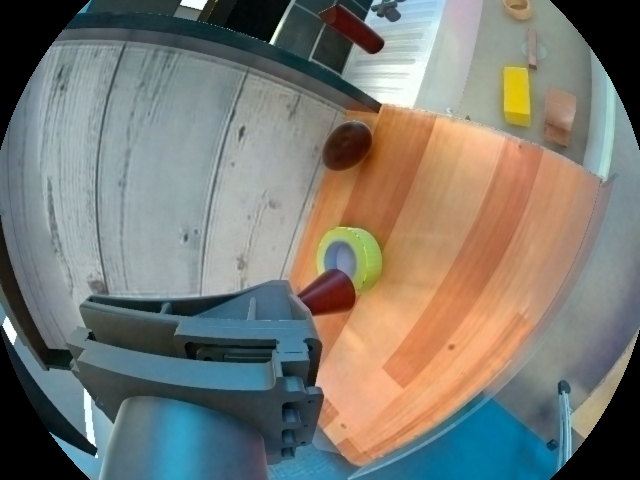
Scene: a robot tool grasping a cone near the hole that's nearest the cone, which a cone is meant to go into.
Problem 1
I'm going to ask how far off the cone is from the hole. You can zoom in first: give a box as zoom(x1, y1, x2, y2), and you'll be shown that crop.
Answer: zoom(280, 210, 450, 380)
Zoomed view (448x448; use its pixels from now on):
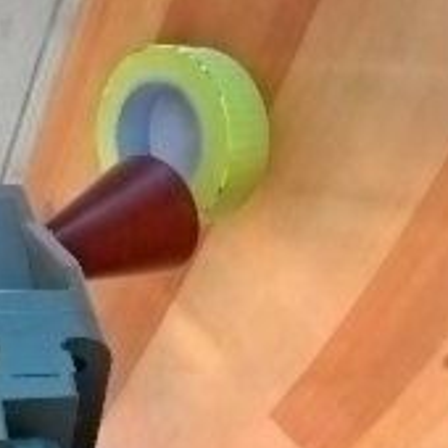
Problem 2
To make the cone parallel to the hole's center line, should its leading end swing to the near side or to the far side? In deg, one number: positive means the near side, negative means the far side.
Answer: 3
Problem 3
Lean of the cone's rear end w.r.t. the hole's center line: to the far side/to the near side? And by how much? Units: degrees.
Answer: 3 deg to the near side
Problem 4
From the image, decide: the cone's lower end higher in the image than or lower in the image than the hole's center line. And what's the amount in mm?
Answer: 24.2 mm lower
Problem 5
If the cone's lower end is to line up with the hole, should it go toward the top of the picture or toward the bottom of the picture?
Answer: Up
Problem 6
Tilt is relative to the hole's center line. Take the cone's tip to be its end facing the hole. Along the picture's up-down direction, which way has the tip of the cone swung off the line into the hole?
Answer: Upward
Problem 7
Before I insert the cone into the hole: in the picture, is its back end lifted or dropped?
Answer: Dropped
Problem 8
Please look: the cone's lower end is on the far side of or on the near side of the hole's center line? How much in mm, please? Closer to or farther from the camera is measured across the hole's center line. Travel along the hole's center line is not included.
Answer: 10.1 mm to the near side
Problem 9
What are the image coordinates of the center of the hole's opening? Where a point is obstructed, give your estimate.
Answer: (155, 138)
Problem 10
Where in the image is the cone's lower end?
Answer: (150, 213)
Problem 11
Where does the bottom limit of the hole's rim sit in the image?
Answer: (162, 197)
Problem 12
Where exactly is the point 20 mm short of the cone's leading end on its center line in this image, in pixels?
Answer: (105, 232)
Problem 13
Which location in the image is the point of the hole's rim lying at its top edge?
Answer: (147, 81)
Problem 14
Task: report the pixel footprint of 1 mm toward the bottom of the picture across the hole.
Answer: 2.9
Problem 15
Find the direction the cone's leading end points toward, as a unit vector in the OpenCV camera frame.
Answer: [0.69, -0.12, 0.71]
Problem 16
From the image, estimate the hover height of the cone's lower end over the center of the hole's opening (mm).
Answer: 16.6
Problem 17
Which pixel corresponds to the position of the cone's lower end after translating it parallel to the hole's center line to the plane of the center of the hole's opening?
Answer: (186, 206)
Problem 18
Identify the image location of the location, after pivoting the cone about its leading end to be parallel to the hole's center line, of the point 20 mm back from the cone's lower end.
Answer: (101, 223)
